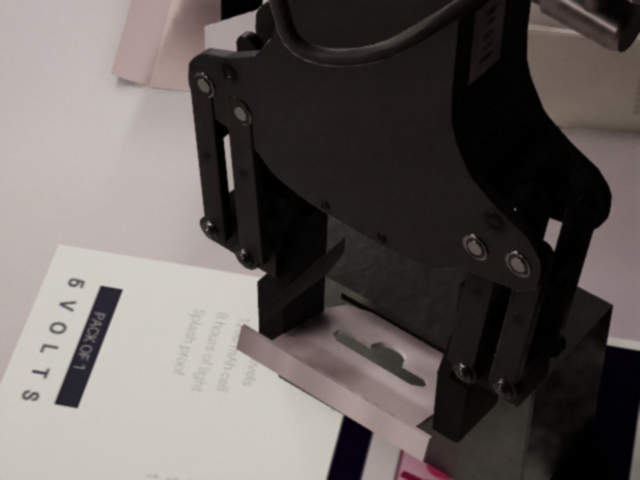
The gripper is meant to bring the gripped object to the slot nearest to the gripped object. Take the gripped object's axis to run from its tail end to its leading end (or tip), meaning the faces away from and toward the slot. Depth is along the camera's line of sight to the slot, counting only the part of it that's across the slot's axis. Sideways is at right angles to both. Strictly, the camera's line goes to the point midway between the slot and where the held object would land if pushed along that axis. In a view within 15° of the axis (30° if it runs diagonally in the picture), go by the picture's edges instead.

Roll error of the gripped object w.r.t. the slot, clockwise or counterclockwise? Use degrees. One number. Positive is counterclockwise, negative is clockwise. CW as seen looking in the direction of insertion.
-1
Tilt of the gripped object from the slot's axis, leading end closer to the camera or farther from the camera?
Farther
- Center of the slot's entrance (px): (411, 334)
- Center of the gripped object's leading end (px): (412, 338)
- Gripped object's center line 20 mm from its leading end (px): (364, 370)
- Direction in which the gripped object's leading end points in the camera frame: [0.58, -0.32, 0.75]
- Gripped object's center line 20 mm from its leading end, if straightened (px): (361, 389)
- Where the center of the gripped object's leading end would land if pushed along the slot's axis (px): (414, 337)
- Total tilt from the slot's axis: 17°
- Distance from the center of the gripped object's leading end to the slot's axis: 1 mm
